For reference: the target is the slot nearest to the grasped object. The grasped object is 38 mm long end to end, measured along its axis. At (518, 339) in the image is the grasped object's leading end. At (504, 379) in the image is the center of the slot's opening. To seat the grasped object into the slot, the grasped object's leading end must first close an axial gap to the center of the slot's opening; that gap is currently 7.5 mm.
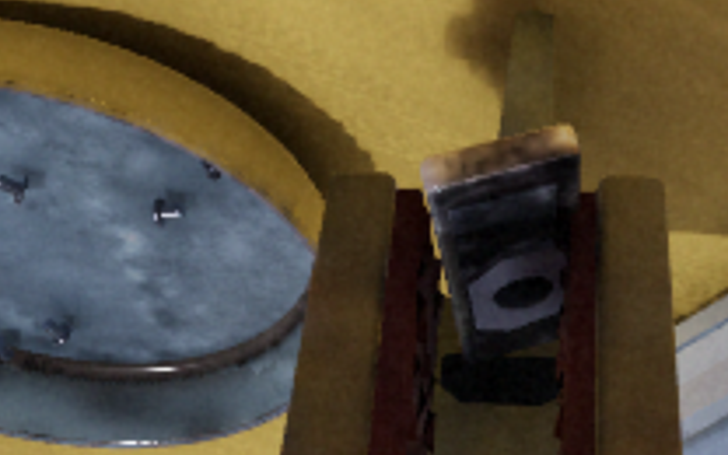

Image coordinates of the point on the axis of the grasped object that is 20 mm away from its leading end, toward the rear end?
(511, 254)

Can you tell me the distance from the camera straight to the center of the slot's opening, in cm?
14.1 cm

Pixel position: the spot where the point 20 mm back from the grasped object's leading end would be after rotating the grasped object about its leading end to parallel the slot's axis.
(513, 209)

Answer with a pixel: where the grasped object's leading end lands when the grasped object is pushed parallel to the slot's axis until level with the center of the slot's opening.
(519, 380)

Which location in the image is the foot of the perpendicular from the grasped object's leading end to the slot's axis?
(501, 338)

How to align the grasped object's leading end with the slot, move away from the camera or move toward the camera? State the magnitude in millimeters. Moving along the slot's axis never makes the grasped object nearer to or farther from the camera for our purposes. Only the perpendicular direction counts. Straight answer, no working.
away, 0.2 mm

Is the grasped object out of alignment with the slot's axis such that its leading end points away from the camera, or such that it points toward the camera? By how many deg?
away, 13°

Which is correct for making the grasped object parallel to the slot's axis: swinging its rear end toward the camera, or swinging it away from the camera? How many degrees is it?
away, 13°

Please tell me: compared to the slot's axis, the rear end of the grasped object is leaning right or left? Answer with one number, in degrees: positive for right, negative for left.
-1

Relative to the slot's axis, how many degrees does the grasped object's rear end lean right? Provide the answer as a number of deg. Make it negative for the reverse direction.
-1

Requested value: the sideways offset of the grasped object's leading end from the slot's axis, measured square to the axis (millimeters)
1.6 mm

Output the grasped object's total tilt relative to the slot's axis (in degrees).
13°
